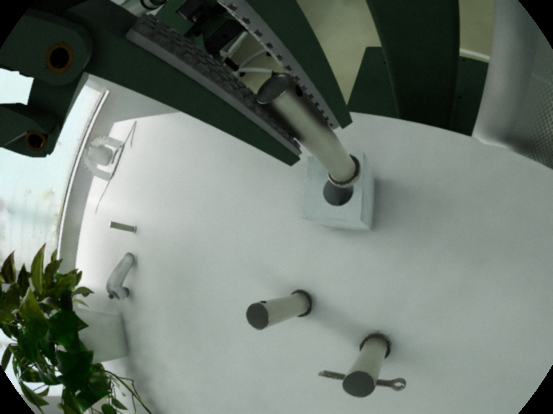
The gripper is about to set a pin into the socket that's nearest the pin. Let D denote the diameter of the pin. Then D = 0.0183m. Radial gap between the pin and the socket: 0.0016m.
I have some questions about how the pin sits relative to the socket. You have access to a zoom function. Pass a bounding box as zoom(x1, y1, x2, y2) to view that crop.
zoom(250, 50, 440, 240)
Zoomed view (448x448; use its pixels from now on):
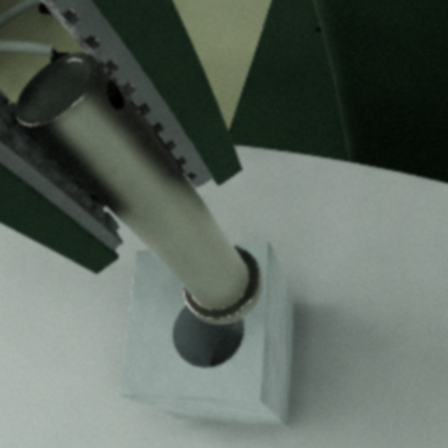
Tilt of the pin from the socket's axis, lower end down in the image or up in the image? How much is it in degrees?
4° down
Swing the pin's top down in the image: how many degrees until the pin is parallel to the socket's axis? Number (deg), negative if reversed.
4
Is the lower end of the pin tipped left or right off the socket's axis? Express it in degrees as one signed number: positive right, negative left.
3
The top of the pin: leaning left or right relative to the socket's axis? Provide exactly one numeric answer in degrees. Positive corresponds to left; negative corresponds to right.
3
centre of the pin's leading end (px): (224, 287)
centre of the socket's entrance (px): (207, 330)
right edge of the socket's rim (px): (244, 324)
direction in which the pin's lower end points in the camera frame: [0.58, 0.29, 0.76]
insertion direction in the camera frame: [0.54, 0.23, 0.81]
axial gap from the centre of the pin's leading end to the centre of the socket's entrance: 31 mm
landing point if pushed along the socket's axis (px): (254, 329)
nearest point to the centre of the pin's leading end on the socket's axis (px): (167, 291)
